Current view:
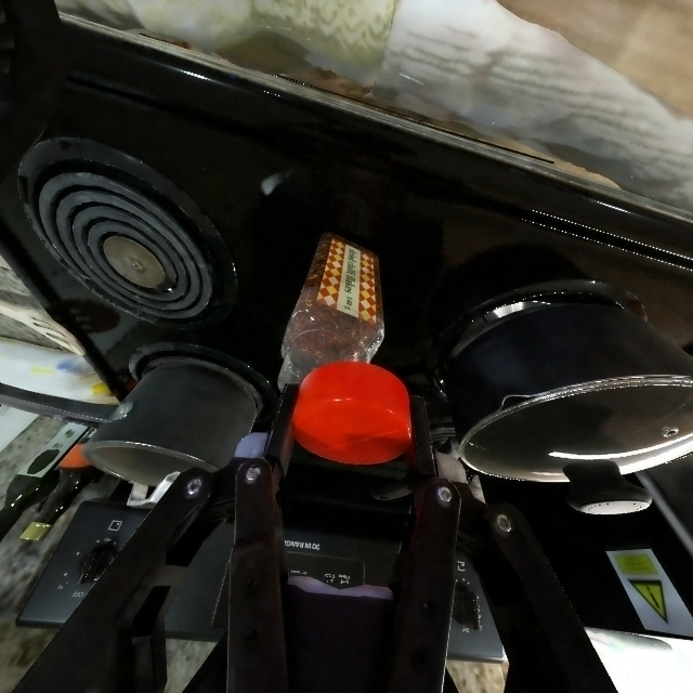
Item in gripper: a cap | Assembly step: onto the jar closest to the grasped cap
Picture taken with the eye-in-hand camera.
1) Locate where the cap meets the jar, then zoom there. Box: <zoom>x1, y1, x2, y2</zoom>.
<zoom>200, 250, 490, 540</zoom>
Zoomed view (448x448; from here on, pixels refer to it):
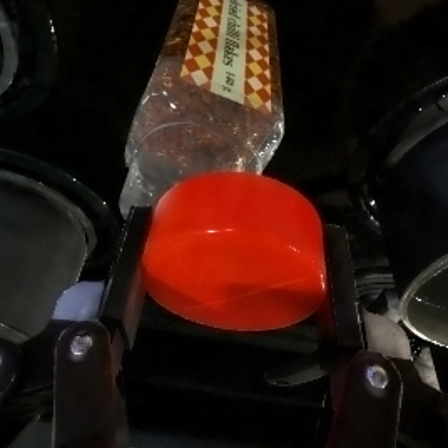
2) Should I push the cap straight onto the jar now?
Not yet. Tilt the cap's back end 4° away from the viewer, pivoting on its leading end. Move the cap 1.70 cm to the left and 0.56 cm away from the viewer. Then slide it straight on.
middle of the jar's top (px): (188, 216)
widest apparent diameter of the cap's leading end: 167 px
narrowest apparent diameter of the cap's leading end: 105 px
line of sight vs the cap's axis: 53°
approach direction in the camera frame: [0.07, -0.70, 0.71]
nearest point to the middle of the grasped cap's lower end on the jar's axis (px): (185, 233)
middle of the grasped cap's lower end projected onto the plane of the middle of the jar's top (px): (237, 212)
